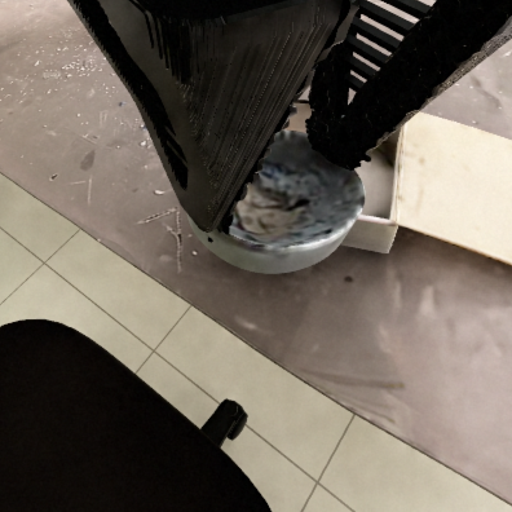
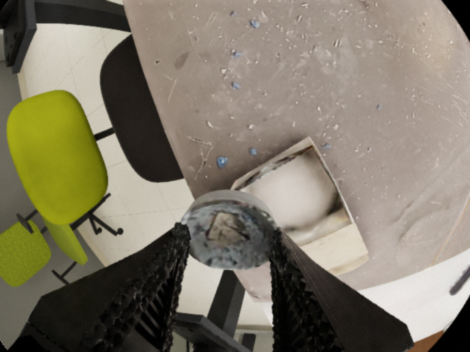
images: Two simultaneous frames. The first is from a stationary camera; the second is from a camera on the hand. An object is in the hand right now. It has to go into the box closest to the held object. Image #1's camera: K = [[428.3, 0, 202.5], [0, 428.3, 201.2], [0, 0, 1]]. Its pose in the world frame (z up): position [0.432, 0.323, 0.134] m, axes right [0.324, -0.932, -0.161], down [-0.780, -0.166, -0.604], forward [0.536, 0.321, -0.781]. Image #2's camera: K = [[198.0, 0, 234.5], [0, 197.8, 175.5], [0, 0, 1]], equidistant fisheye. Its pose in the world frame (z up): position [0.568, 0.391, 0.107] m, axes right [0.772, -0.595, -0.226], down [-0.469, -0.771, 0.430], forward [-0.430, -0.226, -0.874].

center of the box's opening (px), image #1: [323, 150]
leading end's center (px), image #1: [266, 212]
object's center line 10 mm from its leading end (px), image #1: [270, 189]
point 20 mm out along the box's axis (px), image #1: [326, 106]
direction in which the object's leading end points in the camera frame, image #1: [0.00, 0.69, 0.73]
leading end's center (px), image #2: [229, 226]
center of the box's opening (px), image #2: [294, 211]
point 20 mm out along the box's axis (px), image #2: [295, 237]
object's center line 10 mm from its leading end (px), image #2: [228, 238]
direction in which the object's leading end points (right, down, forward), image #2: [0.04, -0.44, 0.90]
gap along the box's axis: 5 mm
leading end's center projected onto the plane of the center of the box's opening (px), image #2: [231, 220]
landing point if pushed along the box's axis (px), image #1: [267, 221]

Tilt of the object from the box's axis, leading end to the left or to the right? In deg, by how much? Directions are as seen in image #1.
left, 8 degrees

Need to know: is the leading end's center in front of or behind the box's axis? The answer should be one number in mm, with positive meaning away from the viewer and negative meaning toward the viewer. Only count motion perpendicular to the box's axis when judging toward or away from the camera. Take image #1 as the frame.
-31

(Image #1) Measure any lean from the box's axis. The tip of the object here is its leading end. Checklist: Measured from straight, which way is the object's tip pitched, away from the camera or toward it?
The tip is pitched 7° toward the camera.

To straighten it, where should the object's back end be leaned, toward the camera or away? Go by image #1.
It should be leaned toward the camera.

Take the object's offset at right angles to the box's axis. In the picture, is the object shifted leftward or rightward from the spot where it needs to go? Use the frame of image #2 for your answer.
It's shifted leftward.

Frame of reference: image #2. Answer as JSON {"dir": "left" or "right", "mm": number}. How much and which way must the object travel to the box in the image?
{"dir": "right", "mm": 33}

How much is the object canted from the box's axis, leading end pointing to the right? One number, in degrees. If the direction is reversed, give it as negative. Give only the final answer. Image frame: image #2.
-11

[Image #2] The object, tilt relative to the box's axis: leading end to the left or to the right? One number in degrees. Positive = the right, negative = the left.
-11
